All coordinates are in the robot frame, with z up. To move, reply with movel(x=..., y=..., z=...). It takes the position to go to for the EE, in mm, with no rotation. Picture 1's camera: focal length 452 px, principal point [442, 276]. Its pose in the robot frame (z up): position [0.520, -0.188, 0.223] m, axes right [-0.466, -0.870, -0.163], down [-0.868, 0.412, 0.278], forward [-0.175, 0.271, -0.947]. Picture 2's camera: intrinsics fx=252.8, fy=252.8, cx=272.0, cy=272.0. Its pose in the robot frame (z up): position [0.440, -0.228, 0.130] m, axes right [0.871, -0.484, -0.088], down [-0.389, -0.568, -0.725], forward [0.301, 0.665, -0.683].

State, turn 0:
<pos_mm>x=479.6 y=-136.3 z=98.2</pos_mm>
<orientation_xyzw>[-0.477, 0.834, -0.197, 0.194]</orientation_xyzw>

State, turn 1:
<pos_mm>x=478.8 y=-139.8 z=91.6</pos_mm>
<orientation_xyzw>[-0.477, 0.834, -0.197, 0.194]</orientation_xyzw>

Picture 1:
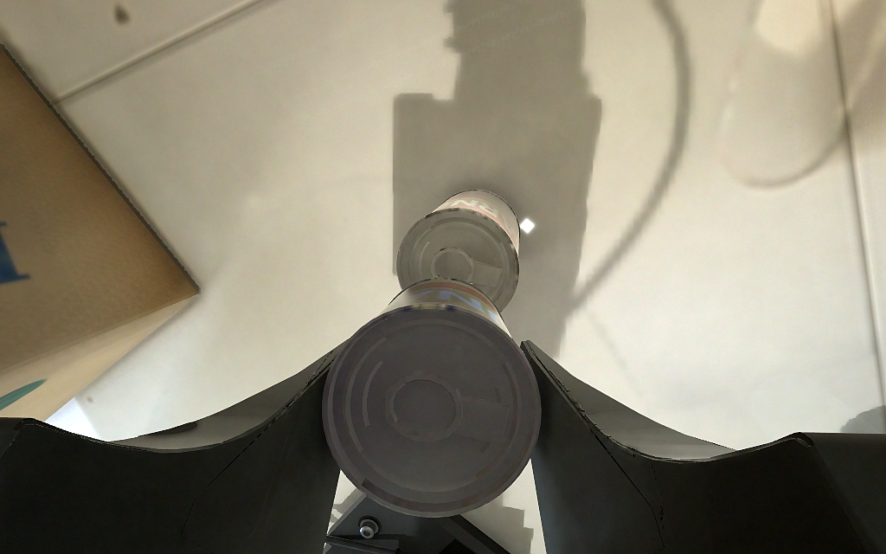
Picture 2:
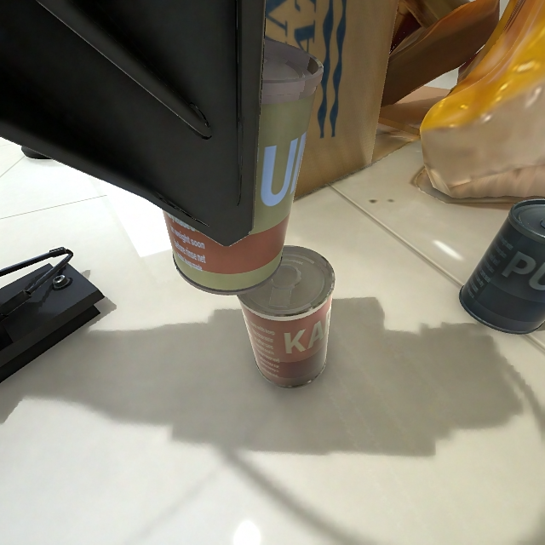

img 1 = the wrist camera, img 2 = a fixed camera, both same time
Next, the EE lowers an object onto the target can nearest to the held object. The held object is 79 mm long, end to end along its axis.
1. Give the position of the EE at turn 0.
x=479.6 y=-136.3 z=98.2
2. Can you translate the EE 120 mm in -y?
movel(x=478.8, y=-259.8, z=91.6)
